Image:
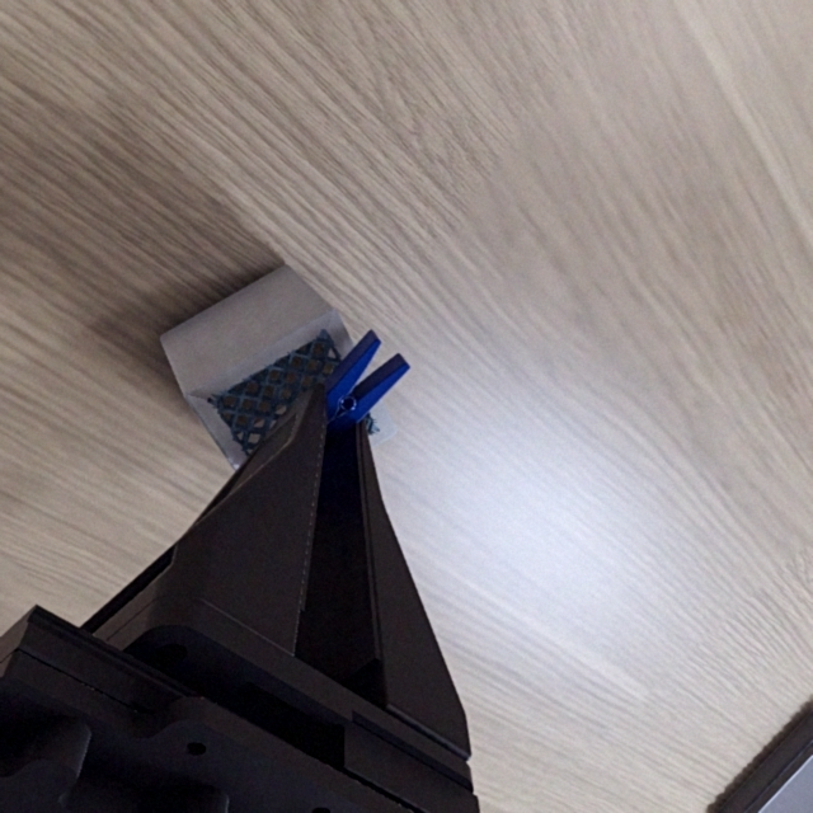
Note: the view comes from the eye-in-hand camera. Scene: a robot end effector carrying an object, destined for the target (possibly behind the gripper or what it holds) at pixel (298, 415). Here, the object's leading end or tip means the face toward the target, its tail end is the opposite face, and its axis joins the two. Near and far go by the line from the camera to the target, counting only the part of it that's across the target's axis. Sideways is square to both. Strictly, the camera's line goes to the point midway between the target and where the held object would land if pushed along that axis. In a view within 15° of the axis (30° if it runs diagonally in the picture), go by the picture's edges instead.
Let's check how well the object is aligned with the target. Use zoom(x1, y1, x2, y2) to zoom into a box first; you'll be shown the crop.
zoom(10, 170, 470, 630)
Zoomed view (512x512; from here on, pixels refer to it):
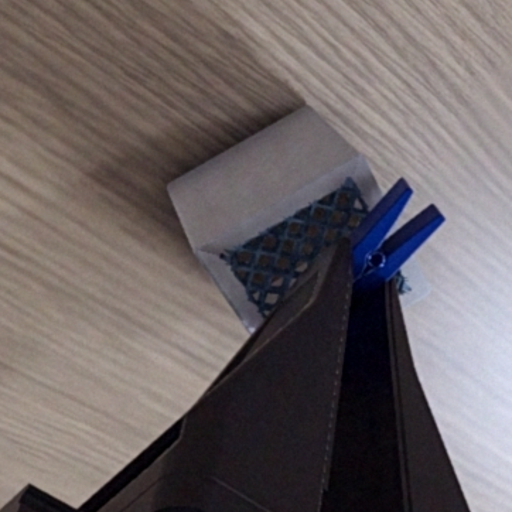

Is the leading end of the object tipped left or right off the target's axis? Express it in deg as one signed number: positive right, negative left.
7

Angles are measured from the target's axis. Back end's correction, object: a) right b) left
a

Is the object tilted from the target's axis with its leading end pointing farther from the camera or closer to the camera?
farther

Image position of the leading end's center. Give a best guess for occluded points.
(347, 270)

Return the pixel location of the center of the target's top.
(321, 272)

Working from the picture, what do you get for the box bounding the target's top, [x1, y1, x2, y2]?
[190, 149, 434, 386]

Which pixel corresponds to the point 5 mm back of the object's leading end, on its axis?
(351, 280)

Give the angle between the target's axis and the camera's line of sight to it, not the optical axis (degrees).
30

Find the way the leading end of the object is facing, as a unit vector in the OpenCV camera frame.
[-0.24, -0.37, 0.90]

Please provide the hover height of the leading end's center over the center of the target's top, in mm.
4.1

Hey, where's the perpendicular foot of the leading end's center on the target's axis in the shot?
(326, 281)

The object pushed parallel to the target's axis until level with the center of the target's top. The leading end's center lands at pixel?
(341, 262)

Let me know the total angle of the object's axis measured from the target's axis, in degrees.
10
